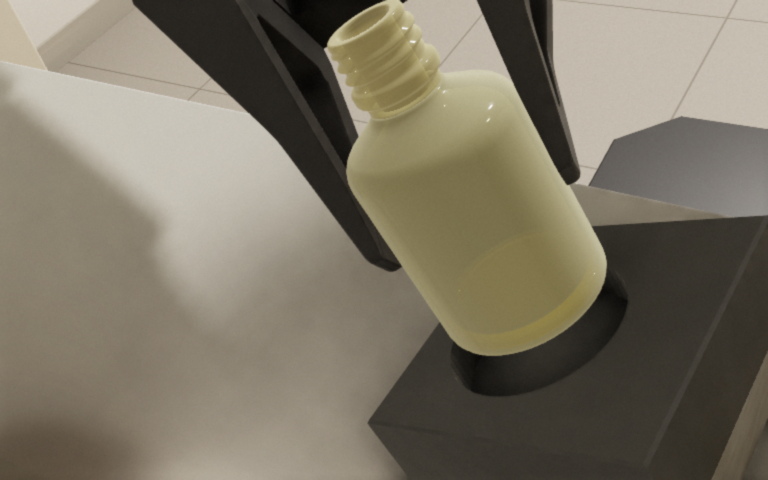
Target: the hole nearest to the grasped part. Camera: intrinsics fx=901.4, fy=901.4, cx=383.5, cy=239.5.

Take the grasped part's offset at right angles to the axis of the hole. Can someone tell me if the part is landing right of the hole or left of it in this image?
It's landing right of it.
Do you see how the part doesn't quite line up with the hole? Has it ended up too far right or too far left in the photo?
It's ended up too far right.
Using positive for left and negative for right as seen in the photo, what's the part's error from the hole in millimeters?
-2 mm
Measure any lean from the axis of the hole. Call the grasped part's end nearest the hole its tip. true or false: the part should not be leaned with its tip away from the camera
true
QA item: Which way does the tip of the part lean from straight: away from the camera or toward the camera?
The tip leans 1.6° away from the camera.
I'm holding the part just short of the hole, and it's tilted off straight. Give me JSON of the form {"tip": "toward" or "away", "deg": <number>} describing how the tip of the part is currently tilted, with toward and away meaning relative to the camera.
{"tip": "away", "deg": 1.6}
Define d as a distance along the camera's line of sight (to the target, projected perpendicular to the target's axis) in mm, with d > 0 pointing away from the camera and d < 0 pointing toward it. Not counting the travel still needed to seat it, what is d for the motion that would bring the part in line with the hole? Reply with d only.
-3
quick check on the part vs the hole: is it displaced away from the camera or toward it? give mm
away from the camera, 3 mm
